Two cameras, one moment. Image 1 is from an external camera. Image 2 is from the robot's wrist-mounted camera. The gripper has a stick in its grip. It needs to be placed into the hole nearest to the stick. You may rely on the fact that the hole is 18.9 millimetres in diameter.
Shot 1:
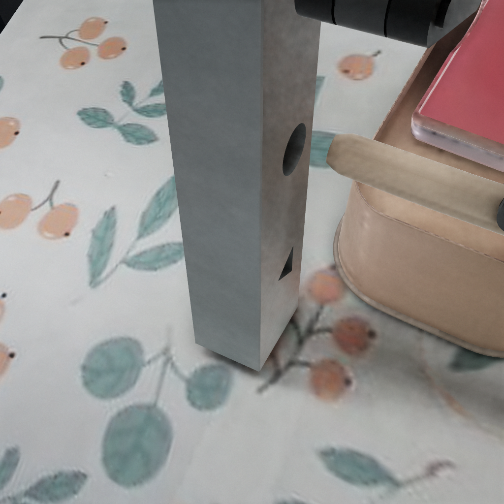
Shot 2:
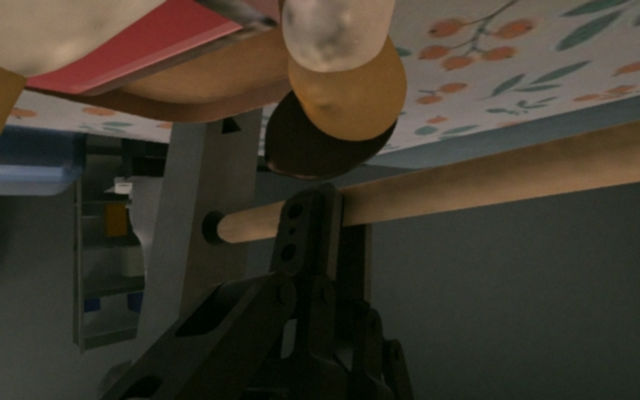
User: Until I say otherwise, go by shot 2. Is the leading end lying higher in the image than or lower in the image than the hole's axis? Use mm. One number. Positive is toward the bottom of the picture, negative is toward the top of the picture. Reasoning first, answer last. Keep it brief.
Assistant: Leading end at (225, 229), hole at (216, 228)
Gap along the axis ≈ 12.0 mm
Pushed straight in, it lands at (209, 231)
Its miss has a component of 2.3 px toward the bottom of the picture
Scale that way ≈ 1.87 px/mm
Offset = 2.3 / 1.87 = 1.2 mm
=> 1.2
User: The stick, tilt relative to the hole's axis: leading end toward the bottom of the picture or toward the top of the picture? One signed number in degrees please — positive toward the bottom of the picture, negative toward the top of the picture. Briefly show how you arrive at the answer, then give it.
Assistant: Leading end at (225, 229)
50 mm back along its center line: (299, 215)
If it were straight, that would be at (302, 224)
The difference has a component of 9.7 px toward the top of the picture
At about 2.31 px/mm, that's 9.7 / 2.31 = 4.2 mm
Its back end leans asin(4.2 / 50) = 5° that way, so its leading end points toward the bottom of the picture
=> 5
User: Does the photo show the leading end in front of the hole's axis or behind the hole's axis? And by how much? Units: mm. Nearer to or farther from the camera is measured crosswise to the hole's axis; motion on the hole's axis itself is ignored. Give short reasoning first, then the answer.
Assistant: Shot 2: leading end at (225, 229), hole at (216, 228)
Shot 1: leading end at (331, 148), hole at (294, 149)
Let g be the gap along the axis, d the offset away from shot 2's camera, and s the offset downward in shot 2
s ≈ 1.2 mm
In shot 2 it looks 4.3 mm out along the axis: 0.63 g + 0.78 d = 4.3
In shot 1 it looks 11.9 mm out along the axis: 0.95 g - 0.18 d - 0.24 s = 11.9
Solving: g = 12.0 mm, d = -4.2 mm
=> 4.2 mm in front
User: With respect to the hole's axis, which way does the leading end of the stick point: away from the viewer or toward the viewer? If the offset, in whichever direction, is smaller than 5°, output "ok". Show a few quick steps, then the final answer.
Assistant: If it were straight, the stick would be seen about 40° from end-on
It's seen about 40° from end-on
Its back end leans 40 - 40 = 0°
=> ok
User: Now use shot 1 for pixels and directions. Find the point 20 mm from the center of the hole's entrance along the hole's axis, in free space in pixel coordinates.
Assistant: (348, 167)
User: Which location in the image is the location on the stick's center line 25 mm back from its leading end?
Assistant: (402, 173)
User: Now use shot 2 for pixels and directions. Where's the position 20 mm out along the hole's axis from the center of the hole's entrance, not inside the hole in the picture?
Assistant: (242, 226)
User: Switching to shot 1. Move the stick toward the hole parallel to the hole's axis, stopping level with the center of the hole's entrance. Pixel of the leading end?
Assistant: (299, 138)
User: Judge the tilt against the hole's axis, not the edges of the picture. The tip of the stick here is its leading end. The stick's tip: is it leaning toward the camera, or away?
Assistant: toward
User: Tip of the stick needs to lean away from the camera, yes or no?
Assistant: Yes
